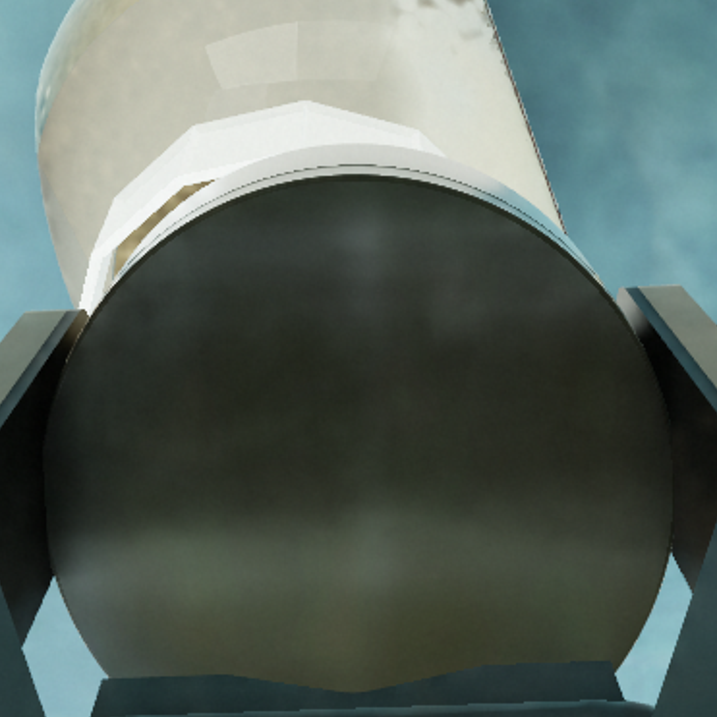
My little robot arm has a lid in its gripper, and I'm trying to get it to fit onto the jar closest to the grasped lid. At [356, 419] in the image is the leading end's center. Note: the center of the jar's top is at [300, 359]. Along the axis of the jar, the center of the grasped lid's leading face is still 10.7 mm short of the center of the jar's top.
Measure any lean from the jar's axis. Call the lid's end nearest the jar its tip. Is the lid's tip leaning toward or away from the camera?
It's leaning away from the camera.
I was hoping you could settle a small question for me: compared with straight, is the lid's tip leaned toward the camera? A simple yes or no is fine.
No
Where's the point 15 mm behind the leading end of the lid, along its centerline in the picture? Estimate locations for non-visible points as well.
[357, 482]
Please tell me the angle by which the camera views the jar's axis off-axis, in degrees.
37 degrees
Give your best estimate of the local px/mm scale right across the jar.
8.0
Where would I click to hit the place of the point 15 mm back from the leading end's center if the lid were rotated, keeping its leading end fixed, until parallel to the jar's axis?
[357, 519]
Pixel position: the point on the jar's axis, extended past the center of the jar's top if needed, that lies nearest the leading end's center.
[296, 417]
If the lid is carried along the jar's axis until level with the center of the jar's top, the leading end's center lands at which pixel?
[356, 360]
